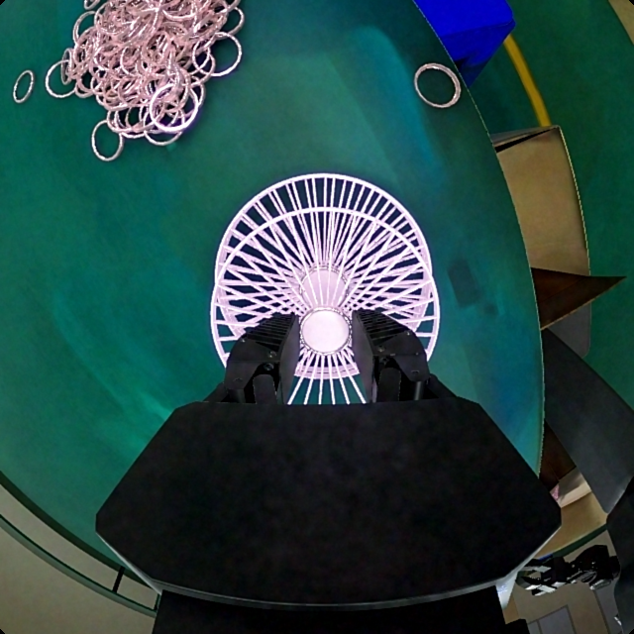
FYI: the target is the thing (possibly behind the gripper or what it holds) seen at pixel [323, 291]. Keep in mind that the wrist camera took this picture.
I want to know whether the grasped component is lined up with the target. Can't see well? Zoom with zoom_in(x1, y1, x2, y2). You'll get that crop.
zoom_in(180, 160, 510, 490)
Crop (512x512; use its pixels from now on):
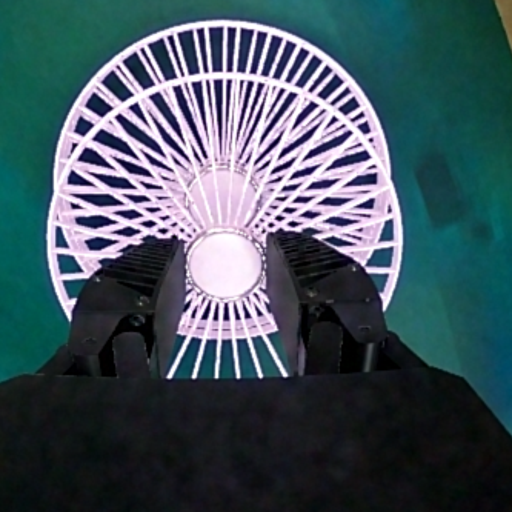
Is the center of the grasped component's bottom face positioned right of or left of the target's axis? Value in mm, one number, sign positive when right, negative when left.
0.5
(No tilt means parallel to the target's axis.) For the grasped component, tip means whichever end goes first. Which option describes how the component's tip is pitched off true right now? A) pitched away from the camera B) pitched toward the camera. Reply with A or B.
A
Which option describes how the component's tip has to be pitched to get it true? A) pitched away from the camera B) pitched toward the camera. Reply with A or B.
B
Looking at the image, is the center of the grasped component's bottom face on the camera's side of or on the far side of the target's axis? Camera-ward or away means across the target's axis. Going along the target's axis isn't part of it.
Far side
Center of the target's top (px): [222, 203]
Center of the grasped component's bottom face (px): [225, 254]
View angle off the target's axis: 21°
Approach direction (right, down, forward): [0.01, -0.43, 0.90]
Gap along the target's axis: 7.9 mm
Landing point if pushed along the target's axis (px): [224, 245]
